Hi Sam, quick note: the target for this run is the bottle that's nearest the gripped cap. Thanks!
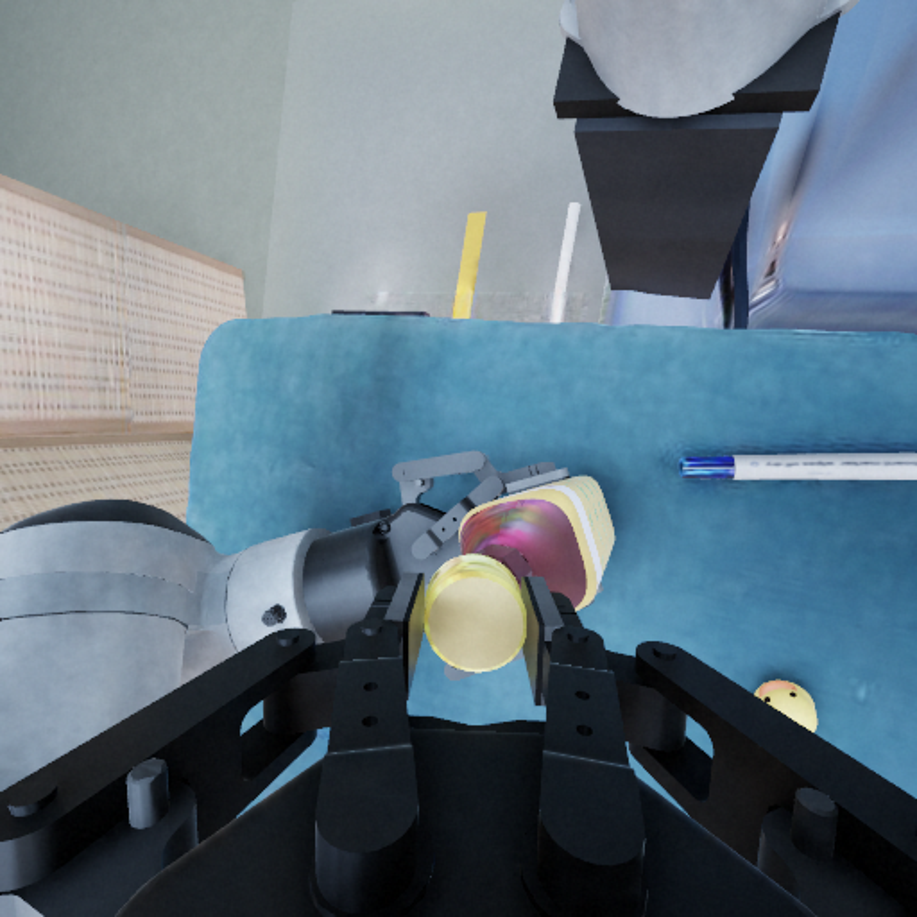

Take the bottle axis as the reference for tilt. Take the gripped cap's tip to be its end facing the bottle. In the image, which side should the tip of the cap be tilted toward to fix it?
Right
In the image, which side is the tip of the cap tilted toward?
Left
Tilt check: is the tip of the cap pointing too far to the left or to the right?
left
